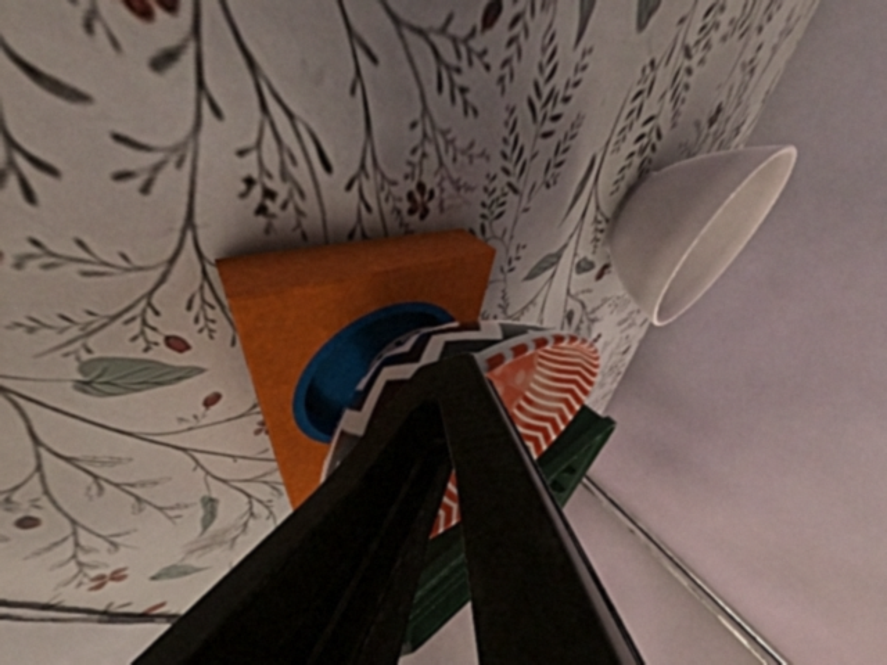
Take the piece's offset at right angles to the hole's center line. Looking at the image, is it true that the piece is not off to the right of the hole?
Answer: No
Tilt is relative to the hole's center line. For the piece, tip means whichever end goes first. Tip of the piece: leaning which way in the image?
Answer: Right
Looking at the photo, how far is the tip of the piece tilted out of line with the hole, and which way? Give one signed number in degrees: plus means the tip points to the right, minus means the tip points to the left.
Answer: 3.3°
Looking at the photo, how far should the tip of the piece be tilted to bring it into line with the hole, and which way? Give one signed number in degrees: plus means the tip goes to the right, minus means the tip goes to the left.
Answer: -3.3°
